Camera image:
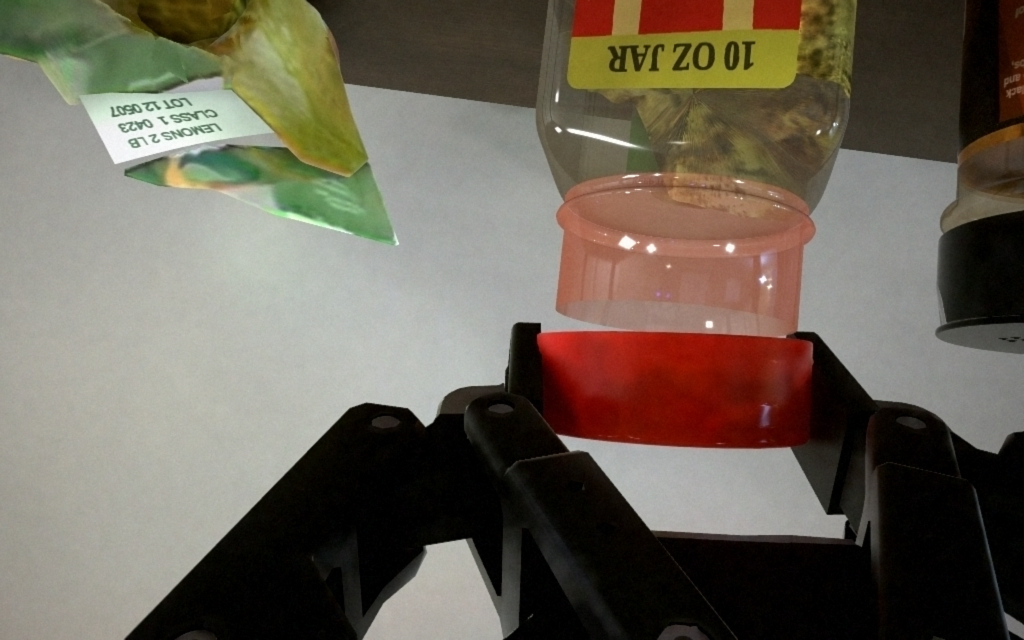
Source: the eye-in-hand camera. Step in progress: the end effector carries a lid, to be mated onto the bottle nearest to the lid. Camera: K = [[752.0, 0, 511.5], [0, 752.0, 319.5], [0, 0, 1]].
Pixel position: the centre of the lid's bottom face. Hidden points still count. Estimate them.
[669, 338]

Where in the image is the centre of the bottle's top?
[680, 232]

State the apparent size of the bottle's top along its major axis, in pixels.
261 px

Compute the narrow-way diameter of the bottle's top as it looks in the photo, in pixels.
65 px

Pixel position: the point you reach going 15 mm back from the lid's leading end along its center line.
[667, 411]

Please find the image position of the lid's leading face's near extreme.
[671, 332]

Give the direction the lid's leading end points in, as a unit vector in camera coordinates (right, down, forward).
[0.04, -1.00, 0.06]

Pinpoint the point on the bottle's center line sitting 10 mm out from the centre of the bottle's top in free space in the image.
[675, 279]

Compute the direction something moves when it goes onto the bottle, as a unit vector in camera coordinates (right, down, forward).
[0.11, -0.99, 0.12]

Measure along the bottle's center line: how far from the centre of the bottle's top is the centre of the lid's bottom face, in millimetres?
21.9 mm

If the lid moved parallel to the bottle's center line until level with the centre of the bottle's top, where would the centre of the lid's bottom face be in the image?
[679, 235]

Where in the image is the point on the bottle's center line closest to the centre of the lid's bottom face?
[670, 337]

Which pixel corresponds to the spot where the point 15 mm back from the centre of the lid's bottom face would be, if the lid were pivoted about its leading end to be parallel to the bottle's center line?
[663, 410]

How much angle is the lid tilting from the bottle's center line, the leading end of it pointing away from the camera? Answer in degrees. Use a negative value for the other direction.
-4

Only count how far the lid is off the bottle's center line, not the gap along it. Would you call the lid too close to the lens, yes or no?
No

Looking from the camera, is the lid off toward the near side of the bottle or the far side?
Far side

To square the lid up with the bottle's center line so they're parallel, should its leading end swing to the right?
yes

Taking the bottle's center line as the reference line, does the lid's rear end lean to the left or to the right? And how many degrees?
right, 4°

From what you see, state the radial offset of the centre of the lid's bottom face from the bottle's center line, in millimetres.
2.8 mm
